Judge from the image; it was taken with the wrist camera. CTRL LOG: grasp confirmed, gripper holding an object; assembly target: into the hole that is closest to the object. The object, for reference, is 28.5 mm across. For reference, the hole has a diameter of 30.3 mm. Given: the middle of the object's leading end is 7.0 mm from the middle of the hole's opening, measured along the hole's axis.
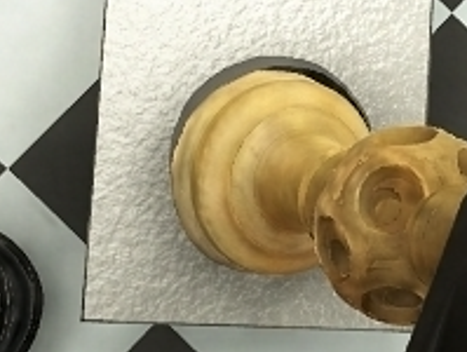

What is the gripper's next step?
Swing the object's back end 26 degrees left and 5 degrees toward the top of the picture, pivoting on its leading end. Shift the object 1.7 mm toward the top of the picture. Then push it straight in.
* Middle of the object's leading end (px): (266, 170)
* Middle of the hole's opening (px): (272, 157)
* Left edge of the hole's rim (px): (166, 157)
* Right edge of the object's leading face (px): (357, 164)
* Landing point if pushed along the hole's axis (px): (269, 168)
